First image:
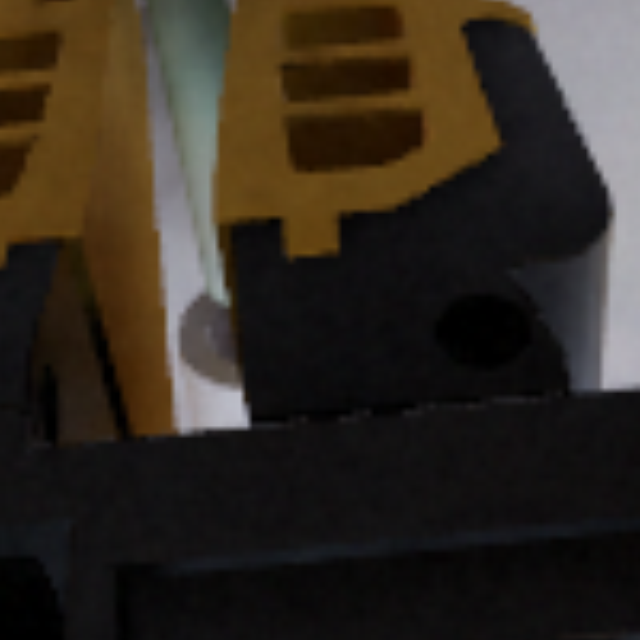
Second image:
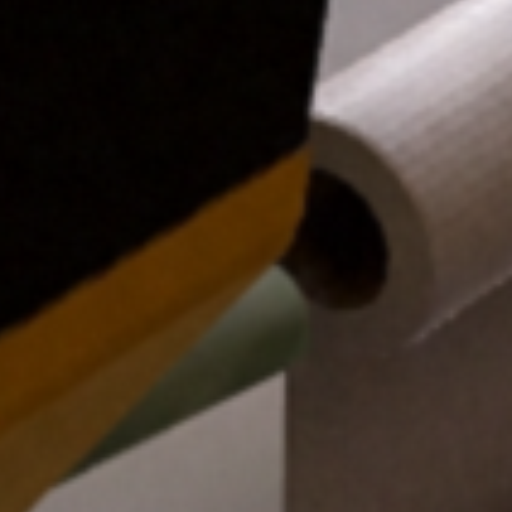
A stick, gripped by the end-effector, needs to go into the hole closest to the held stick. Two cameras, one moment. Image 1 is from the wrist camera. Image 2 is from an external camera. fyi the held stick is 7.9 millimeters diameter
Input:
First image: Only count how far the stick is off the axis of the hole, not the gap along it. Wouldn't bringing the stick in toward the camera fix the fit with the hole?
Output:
Yes
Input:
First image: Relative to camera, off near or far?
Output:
Far
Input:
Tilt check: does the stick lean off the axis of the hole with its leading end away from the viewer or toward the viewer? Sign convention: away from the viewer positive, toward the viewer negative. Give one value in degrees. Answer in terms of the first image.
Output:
6
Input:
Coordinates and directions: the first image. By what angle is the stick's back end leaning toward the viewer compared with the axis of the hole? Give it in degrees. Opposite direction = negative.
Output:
6
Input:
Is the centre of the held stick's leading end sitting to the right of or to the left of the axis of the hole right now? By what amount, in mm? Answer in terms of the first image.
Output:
0.5 mm left
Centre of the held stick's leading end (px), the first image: (237, 277)
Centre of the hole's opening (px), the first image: (249, 330)
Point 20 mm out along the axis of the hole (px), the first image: (233, 223)
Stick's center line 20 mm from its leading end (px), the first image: (219, 179)
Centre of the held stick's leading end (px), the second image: (262, 314)
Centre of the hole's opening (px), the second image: (325, 239)
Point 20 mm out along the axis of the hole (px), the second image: (133, 363)
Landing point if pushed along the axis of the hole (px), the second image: (336, 266)
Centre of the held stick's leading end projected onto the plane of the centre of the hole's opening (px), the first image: (243, 318)
